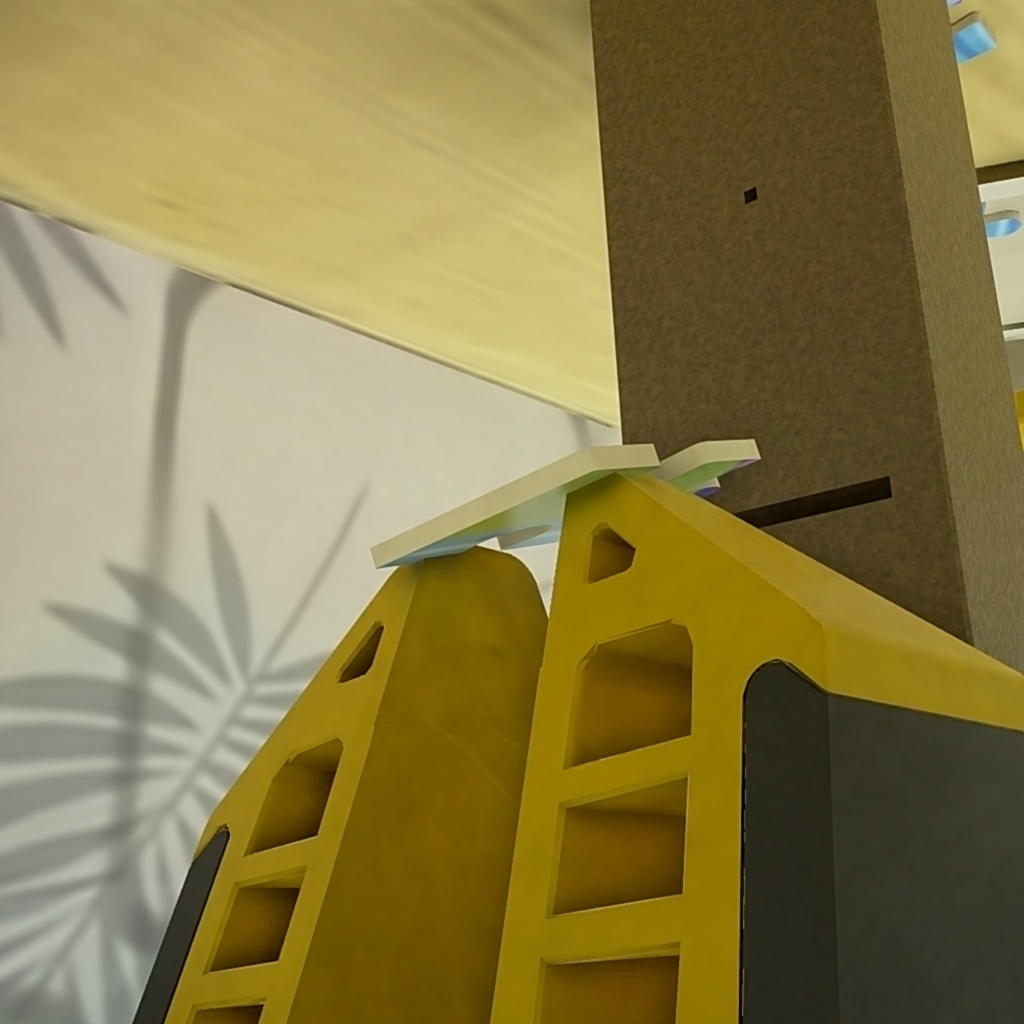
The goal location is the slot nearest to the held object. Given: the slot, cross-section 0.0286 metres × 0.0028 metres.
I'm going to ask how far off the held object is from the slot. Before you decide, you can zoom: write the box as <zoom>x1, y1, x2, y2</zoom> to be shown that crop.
<zoom>330, 80, 950, 700</zoom>
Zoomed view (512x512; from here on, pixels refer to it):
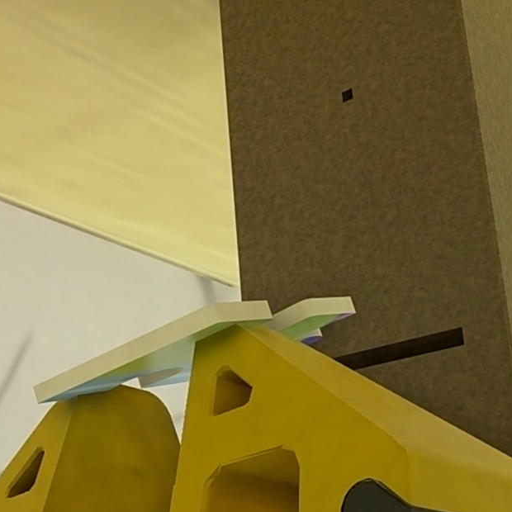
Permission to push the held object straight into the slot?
Not yet. Swing the held object's back end 12° toward the top of the picture and 7° to the far side, pivoting on its leading end. Roll it 7° clockwise, as seen from its back end. Shift the held object 0.8 mm toward the top of the picture and 1.6 mm to the far side. Then push it straight in.
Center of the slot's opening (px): [376, 356]
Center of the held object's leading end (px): [305, 337]
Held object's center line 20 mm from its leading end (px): [222, 346]
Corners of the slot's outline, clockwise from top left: [299, 366], [461, 326], [464, 344], [300, 382]
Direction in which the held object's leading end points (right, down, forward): [0.63, -0.07, 0.77]
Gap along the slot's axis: 22.4 mm
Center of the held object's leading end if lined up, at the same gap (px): [298, 329]
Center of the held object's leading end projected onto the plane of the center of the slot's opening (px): [383, 364]
